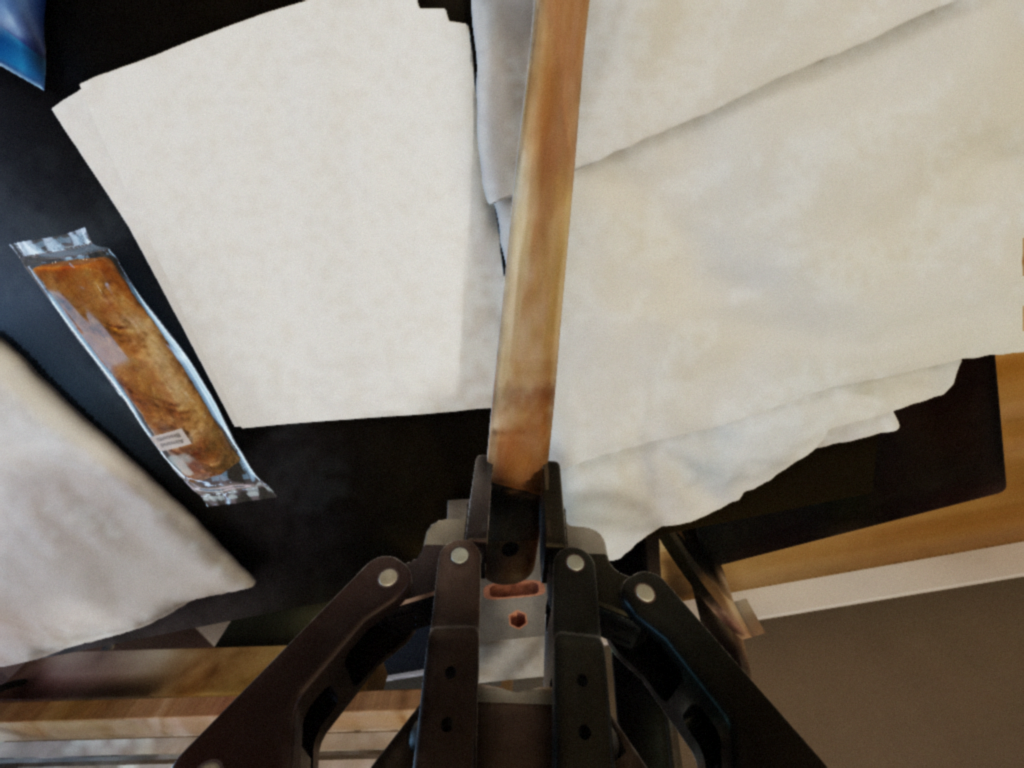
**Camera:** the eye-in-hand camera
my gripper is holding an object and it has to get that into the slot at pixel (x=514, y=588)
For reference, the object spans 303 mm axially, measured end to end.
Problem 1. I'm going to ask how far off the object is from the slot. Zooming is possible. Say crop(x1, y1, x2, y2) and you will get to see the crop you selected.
crop(340, 360, 670, 690)
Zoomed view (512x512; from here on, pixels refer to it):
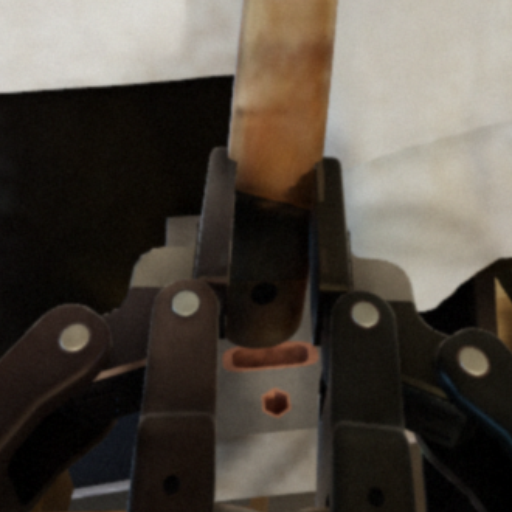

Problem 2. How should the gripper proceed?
Tilt the object's back end 3° left and 2° closer to the camera, pivoting on its leading end. Move the object 0.4 cm right and 1.3 cm farther from the camera. Then guide it straight in.
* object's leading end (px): (258, 338)
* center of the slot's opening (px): (270, 355)
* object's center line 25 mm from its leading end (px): (264, 270)
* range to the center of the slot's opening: 22.7 cm
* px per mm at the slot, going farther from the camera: 2.8
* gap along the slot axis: 2.4 cm
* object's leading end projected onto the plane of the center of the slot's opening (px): (257, 394)
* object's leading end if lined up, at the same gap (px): (271, 300)
